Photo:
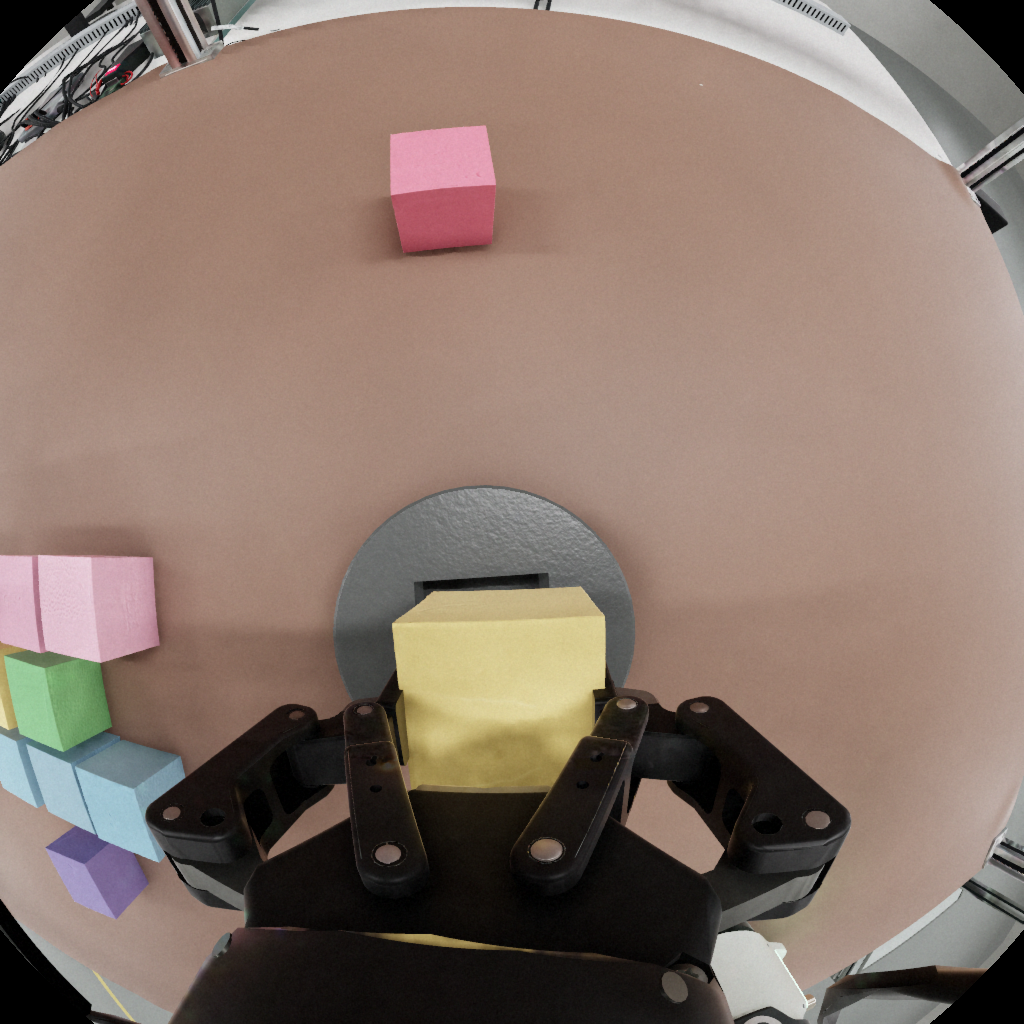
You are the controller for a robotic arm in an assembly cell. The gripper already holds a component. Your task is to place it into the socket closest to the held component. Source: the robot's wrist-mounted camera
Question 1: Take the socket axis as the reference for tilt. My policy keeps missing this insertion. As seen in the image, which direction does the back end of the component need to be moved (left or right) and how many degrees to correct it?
Right, 7 degrees
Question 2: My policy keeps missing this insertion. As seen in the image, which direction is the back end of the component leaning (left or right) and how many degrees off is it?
Left, 7 degrees
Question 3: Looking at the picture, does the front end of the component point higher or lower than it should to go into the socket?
higher
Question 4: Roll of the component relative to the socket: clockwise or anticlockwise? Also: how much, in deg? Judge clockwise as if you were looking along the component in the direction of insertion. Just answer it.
1 deg clockwise
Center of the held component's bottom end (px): [509, 658]
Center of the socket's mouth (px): [485, 642]
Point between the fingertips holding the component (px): [507, 678]
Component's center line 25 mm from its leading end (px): [506, 679]
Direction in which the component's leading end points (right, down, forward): [0.04, 0.01, 1.00]
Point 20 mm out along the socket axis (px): [486, 652]
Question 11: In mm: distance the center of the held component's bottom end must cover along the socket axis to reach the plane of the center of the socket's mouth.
Unclear from nearly end-on: probably 18 to 41 mm. A look from the side would help.
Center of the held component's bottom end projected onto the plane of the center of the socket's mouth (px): [505, 644]
